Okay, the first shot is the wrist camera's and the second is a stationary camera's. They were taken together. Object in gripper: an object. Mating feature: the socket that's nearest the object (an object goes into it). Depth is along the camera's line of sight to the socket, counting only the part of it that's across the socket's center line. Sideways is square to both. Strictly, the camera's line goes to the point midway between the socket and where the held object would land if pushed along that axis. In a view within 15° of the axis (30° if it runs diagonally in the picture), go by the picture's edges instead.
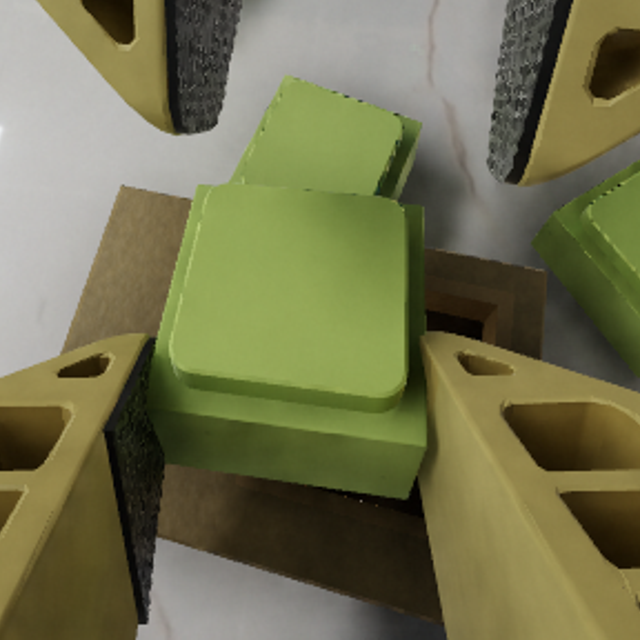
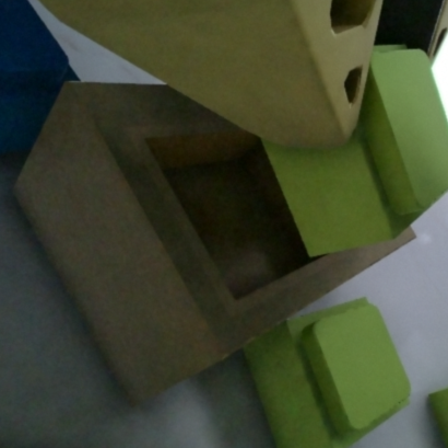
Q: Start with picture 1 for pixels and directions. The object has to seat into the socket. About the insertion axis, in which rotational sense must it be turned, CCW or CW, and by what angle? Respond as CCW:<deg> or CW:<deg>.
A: CW:7
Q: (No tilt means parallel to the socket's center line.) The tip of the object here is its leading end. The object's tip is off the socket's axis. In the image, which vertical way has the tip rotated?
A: Down
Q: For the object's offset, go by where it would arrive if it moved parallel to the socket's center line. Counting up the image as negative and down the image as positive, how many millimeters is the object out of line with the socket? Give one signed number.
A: -2 mm
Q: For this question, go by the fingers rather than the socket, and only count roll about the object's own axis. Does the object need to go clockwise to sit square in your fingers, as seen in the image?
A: No
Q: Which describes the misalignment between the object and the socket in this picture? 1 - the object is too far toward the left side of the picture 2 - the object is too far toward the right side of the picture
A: 1
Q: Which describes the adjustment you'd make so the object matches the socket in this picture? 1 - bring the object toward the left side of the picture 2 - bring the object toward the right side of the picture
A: 2
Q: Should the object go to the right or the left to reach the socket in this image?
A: The right
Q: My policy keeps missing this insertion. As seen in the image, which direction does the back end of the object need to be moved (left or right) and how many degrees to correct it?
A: Left, 4 degrees
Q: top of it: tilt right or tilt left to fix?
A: left
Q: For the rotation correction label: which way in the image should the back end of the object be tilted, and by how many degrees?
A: Left, 4°
